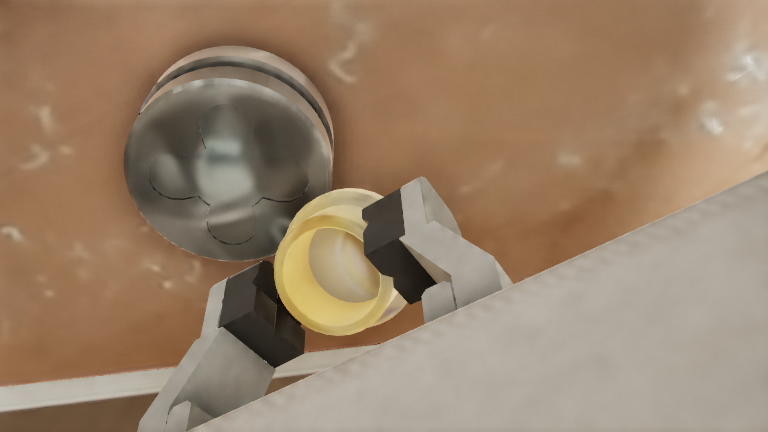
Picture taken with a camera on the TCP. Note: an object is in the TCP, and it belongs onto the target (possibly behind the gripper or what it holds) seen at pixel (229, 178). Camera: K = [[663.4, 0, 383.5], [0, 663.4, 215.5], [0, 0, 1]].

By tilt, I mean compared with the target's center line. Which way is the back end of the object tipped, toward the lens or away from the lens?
Toward the lens
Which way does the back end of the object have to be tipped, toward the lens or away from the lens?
Away from the lens
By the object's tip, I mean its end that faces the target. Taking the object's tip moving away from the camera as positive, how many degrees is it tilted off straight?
16.5°
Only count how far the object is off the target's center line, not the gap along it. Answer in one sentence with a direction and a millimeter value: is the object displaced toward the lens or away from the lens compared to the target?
It is displaced 12.0 mm away from the lens.
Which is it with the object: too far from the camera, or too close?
Too far from the camera, 12.0 mm.
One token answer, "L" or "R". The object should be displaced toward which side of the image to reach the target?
L
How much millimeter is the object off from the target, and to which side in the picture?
31.6 mm to the right
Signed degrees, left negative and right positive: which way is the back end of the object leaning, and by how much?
-20.3°
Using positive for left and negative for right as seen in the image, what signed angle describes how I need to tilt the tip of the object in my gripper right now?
20.3°
